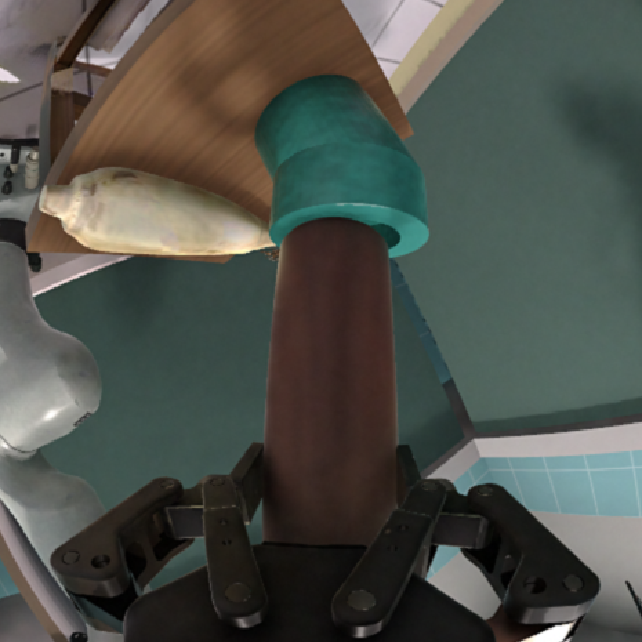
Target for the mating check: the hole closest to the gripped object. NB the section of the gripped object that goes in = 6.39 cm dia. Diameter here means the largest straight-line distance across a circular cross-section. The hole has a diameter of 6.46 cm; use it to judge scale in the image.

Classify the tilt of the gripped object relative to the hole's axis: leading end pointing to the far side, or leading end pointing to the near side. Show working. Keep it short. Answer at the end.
If it were straight, the gripped object would be seen about 71° from end-on
It's seen about 54° from end-on
Its back end leans 71 - 54 = 17° to the near side, so its leading end points to the far side
Final answer: Far side
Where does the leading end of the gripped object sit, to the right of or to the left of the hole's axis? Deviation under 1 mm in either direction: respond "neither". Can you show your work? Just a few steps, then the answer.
Leading end at (334, 250), hole at (348, 239)
Gap along the axis ≈ 10.3 mm
Pushed straight in, it lands at (334, 233)
Its miss has a component of 14.4 px left
Scale that way ≈ 1.63 px/mm
Offset = 14.4 / 1.63 = 8.8 mm
Final answer: Left
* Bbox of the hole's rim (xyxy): [297, 218, 400, 255]
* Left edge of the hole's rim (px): (297, 239)
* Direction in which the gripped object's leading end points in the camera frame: [0.00, -0.94, 0.35]
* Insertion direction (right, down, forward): [0.01, -1.00, 0.06]
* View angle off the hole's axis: 69°
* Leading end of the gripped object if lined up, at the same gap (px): (348, 254)
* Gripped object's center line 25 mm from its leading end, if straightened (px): (333, 290)
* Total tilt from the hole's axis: 17°
